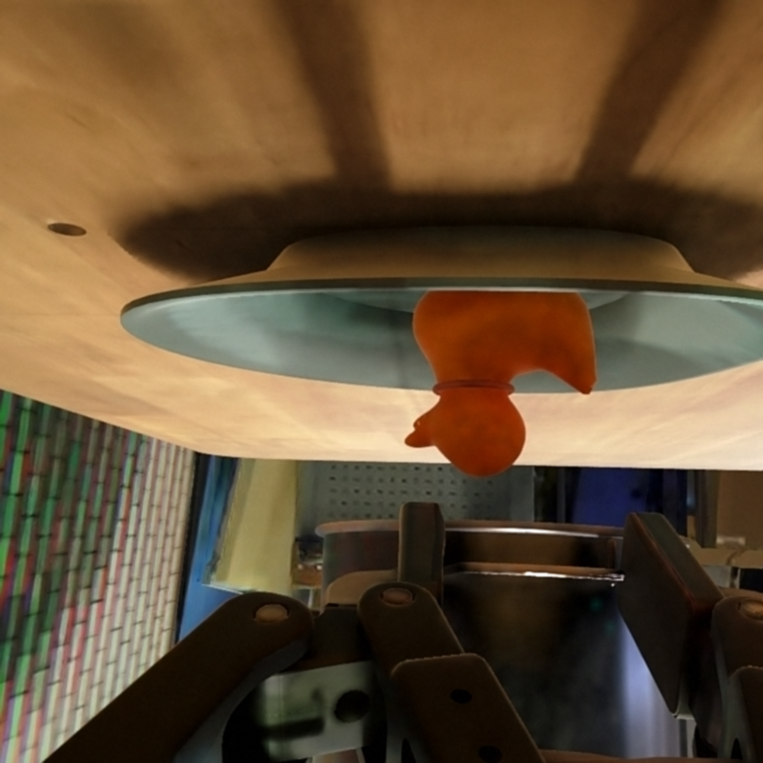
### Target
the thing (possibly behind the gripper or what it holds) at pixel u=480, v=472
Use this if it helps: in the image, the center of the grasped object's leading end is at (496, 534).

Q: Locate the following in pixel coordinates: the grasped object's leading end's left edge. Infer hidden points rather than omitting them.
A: (317, 528)
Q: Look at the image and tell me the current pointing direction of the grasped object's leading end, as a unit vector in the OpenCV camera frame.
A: [0.04, -0.97, 0.24]
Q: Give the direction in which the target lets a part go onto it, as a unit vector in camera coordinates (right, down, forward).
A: [0.03, -0.98, 0.18]
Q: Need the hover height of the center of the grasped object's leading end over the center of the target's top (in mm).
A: 15.9
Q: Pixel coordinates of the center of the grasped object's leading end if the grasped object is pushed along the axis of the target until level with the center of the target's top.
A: (497, 473)
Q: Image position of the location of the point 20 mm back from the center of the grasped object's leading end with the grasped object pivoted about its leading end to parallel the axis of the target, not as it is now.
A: (496, 612)
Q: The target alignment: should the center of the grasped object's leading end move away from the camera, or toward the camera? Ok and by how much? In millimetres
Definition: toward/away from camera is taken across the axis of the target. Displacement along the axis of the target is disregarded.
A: Can't tell exactly from this view: probably between 17.0 mm toward and 2.0 mm toward. I'd look again from closer, or from another side.
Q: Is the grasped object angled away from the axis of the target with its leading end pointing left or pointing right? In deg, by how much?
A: 0.1° right
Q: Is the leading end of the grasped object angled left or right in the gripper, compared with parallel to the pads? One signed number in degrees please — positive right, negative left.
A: -0.2
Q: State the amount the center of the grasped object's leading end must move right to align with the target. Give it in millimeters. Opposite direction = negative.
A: -4.4
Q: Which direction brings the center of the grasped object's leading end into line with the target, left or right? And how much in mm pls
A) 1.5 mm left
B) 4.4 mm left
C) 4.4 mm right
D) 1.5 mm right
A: B
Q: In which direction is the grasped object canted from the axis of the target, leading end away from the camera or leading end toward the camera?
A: away
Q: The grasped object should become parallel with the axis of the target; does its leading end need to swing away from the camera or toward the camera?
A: toward
